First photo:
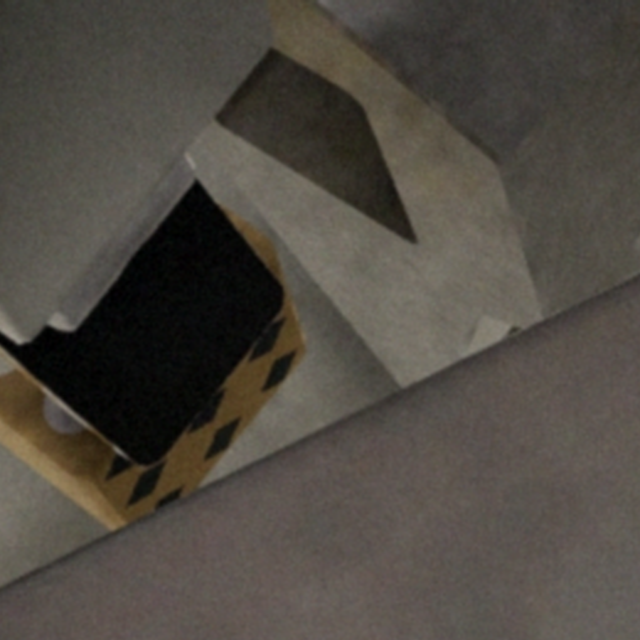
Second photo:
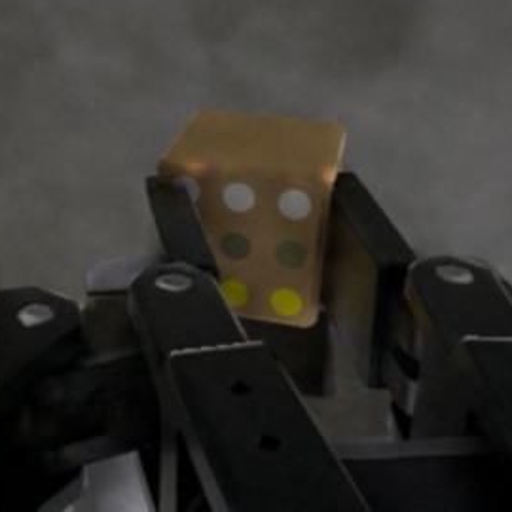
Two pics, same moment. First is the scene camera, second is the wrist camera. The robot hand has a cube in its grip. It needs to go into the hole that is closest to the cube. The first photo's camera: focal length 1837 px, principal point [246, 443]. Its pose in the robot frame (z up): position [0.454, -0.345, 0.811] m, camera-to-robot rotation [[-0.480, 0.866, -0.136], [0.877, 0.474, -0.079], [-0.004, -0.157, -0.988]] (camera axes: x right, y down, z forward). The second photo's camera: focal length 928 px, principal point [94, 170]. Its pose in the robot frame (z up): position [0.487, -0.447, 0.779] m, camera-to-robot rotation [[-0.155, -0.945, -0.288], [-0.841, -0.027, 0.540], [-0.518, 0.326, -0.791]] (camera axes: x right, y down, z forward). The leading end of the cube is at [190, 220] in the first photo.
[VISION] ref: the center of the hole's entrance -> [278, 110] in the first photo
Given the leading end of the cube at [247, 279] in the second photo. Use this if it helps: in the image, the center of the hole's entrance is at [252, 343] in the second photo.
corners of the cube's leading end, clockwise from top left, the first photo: [51, 79], [280, 240], [316, 349], [115, 204]
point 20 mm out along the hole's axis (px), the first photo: [158, 255]
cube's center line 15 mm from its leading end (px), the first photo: [96, 331]
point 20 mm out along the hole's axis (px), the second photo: [258, 254]
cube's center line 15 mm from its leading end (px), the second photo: [251, 209]
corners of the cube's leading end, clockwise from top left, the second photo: [191, 235], [332, 256], [314, 333], [153, 305]
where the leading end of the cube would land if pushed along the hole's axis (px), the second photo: [242, 349]
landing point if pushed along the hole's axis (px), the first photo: [284, 106]
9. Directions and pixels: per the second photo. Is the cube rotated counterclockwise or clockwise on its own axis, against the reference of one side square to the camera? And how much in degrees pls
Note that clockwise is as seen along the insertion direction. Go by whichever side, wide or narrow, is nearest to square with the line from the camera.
clockwise, 9 degrees
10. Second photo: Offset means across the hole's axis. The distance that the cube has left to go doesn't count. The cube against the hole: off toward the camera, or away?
toward the camera
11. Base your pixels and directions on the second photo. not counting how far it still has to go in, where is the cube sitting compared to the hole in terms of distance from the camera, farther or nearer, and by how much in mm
nearer, 2.3 mm
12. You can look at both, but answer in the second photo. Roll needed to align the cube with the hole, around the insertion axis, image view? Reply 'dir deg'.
ccw 8
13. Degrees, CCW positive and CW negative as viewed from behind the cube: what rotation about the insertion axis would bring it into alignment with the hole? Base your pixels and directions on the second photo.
8°
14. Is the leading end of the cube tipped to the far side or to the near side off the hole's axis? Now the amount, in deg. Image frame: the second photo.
far side, 1 degree
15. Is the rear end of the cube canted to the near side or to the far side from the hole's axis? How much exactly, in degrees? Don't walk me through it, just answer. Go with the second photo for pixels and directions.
near side, 1 degree
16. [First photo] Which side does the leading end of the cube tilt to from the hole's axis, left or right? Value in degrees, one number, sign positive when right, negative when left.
+1
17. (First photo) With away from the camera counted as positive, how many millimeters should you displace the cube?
2.9 mm
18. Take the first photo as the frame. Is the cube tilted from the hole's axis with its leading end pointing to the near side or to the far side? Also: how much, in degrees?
far side, 1 degree
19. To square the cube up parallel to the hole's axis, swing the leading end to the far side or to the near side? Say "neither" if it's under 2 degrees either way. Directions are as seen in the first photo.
neither
